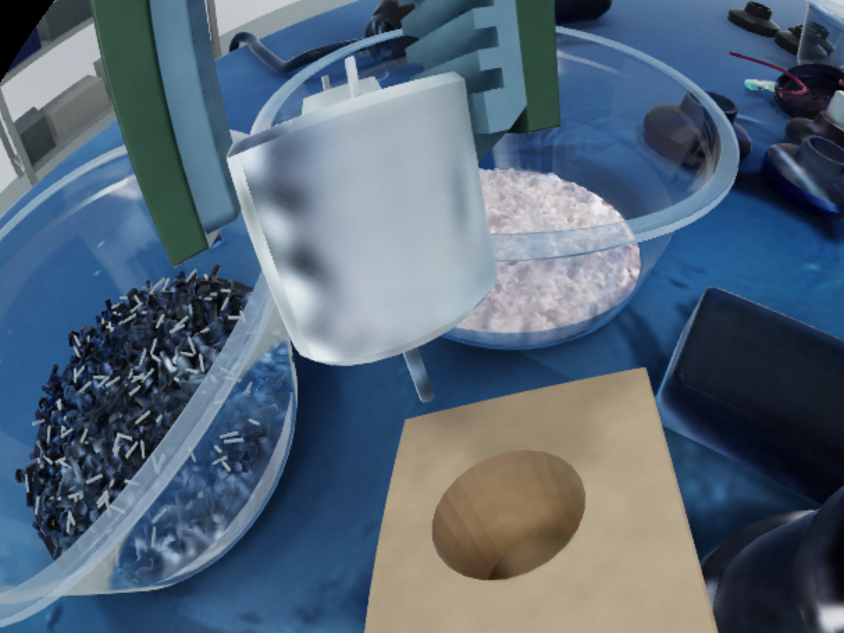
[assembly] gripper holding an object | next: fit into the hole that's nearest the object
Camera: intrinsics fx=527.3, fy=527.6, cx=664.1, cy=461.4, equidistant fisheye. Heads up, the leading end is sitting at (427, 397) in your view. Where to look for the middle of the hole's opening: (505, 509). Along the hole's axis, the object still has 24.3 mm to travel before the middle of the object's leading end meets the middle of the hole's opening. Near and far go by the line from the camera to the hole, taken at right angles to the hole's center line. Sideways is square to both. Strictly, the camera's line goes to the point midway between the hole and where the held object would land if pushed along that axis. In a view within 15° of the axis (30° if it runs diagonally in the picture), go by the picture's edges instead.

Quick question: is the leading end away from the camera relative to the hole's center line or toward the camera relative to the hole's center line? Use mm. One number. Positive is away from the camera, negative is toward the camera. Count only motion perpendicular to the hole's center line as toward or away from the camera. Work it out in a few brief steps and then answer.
Leading end at (427, 397), hole at (505, 509)
Gap along the axis ≈ 24.3 mm
Pushed straight in, it lands at (489, 518)
Its miss has a component of 0.4 px toward the camera
Scale that way ≈ 4.74 px/mm
Offset = 0.4 / 4.74 = 0.1 mm
So: -0.1
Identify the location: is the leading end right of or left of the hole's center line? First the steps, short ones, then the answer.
Leading end at (427, 397), hole at (505, 509)
Gap along the axis ≈ 24.3 mm
Pushed straight in, it lands at (489, 518)
Its miss has a component of 18.5 px left
Scale that way ≈ 6.41 px/mm
Offset = 18.5 / 6.41 = 2.9 mm
So: Left
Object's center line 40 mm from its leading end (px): (334, 63)
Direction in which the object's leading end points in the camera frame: [0.02, 0.71, 0.71]
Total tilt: 4 degrees
